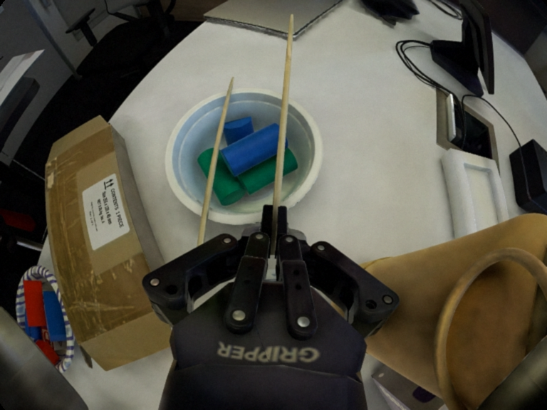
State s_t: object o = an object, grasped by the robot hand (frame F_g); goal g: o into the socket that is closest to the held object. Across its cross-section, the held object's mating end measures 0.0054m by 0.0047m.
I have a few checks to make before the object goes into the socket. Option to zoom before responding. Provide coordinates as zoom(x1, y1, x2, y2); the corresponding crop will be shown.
zoom(220, 200, 320, 300)
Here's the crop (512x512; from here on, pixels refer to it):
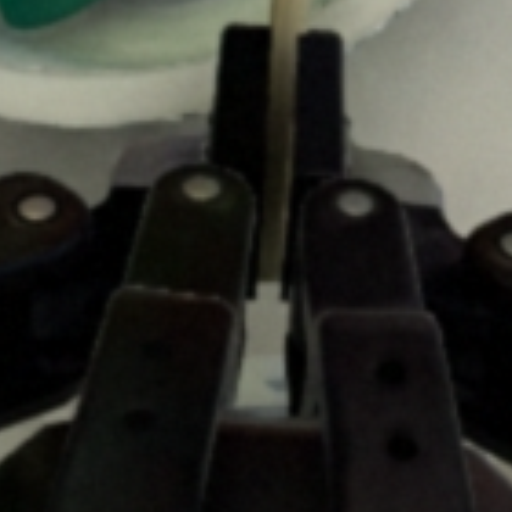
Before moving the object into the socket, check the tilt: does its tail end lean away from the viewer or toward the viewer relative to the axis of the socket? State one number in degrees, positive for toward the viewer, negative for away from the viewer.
-1
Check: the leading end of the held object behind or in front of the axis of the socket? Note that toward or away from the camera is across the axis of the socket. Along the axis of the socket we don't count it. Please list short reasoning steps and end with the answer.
Leading end at (267,279), socket at (288,384)
Gap along the axis ≈ 18.4 mm
Pushed straight in, it lands at (256,396)
Its miss has a component of 14.3 px toward the viewer
Scale that way ≈ 2.11 px/mm
Offset = 14.3 / 2.11 = 6.8 mm
So: in front
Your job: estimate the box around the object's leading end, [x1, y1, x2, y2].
[246, 275, 288, 283]
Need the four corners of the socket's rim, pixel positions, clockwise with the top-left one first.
(260,379), (299,377), (316,389), (276,392)
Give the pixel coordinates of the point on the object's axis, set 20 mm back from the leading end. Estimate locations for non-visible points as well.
(278,145)
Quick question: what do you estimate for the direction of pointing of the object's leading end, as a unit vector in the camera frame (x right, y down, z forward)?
[-0.08, 1.00, 0.01]
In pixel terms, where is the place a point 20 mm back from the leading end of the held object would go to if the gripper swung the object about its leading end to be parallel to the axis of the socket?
(278,145)
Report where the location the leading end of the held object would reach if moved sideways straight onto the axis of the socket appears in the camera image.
(298,271)
